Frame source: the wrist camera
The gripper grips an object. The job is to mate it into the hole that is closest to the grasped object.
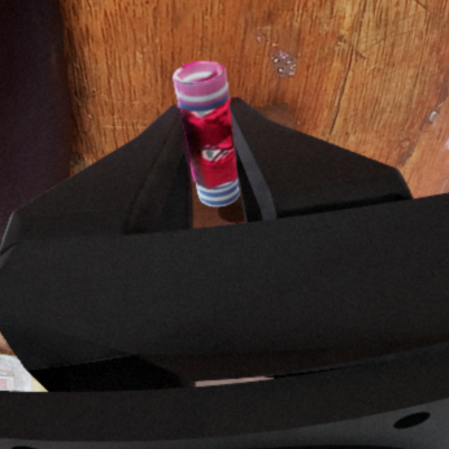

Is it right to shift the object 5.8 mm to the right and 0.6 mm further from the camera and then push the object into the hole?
No. Swing the object's back end 11° further from the camera, pivoting on its leading end. Then make that move, and push it straight in.

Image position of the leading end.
(219, 193)

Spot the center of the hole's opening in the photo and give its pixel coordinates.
(240, 208)

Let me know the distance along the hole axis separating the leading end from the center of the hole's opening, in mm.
8.6 mm

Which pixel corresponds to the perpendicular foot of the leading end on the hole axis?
(237, 189)

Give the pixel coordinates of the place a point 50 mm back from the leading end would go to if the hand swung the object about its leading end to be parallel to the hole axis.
(194, 52)
